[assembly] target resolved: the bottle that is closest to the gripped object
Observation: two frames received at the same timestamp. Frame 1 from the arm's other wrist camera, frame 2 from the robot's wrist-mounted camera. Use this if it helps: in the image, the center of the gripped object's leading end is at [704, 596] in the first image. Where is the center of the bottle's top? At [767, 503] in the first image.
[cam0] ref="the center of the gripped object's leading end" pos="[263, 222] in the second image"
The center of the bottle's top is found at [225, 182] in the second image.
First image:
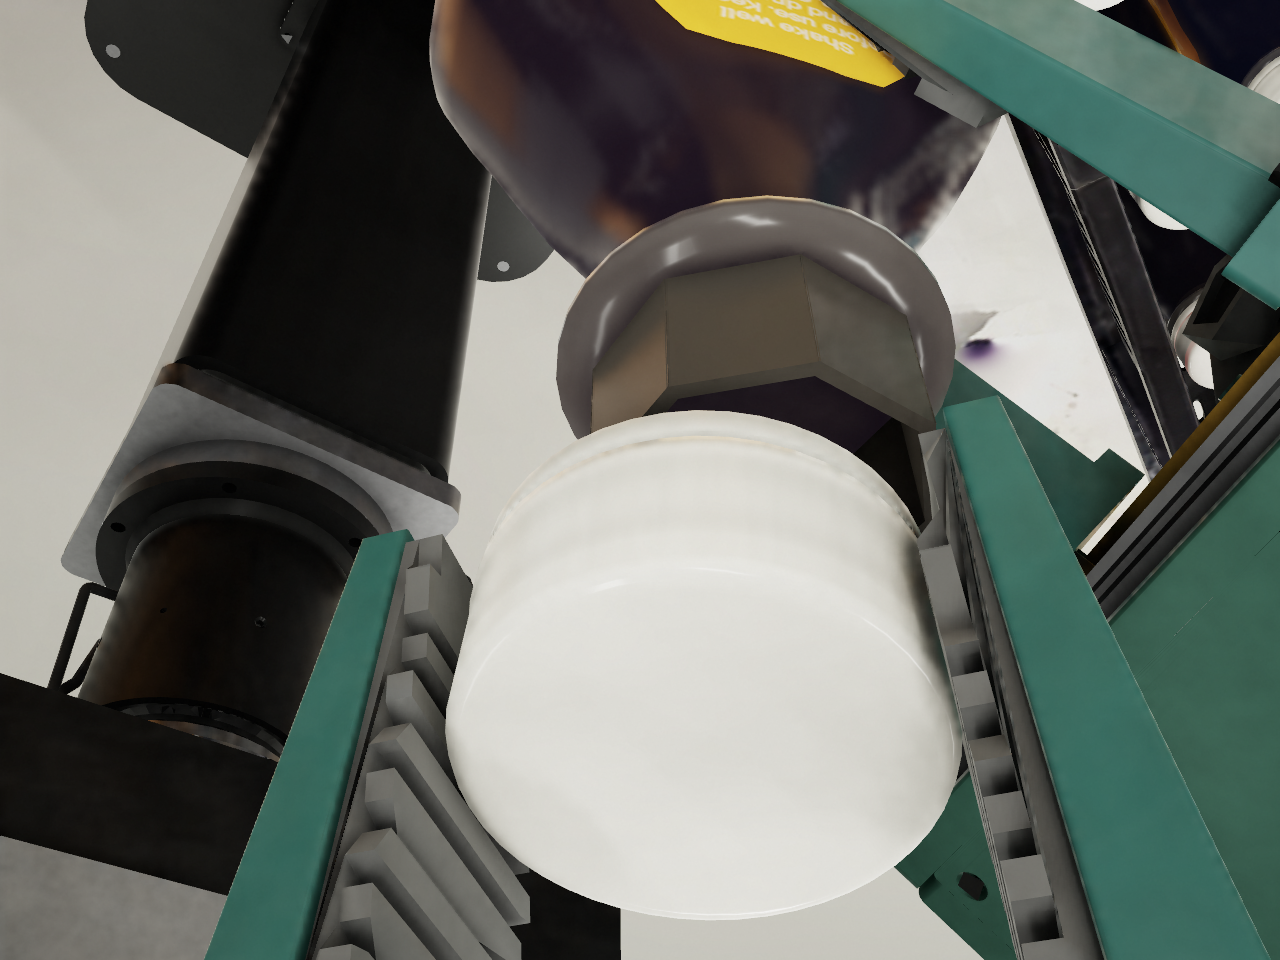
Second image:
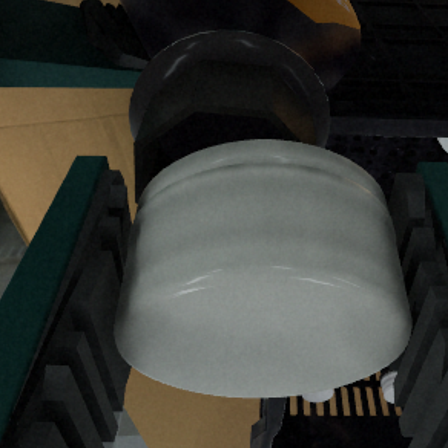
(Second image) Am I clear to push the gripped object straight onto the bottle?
Not yet. Tilt the gripped object's rear end 11° toward the viewer, pivoting on its leading end. Move the gripped object 6.2 mm to the left. Then push it straight on.
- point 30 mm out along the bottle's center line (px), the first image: [807, 813]
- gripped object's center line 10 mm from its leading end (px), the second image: [263, 284]
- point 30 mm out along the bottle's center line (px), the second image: [206, 353]
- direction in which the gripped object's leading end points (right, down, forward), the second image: [-0.03, -0.68, 0.73]
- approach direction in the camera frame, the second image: [-0.01, -0.52, 0.85]
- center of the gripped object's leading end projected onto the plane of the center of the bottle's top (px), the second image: [263, 183]
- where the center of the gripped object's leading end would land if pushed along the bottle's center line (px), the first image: [698, 518]
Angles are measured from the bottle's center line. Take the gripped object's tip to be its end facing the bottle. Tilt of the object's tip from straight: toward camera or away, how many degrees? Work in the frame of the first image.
Away, 11°
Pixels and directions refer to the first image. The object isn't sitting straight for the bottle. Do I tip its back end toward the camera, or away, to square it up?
Away
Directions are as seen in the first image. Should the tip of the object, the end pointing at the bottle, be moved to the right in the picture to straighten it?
No
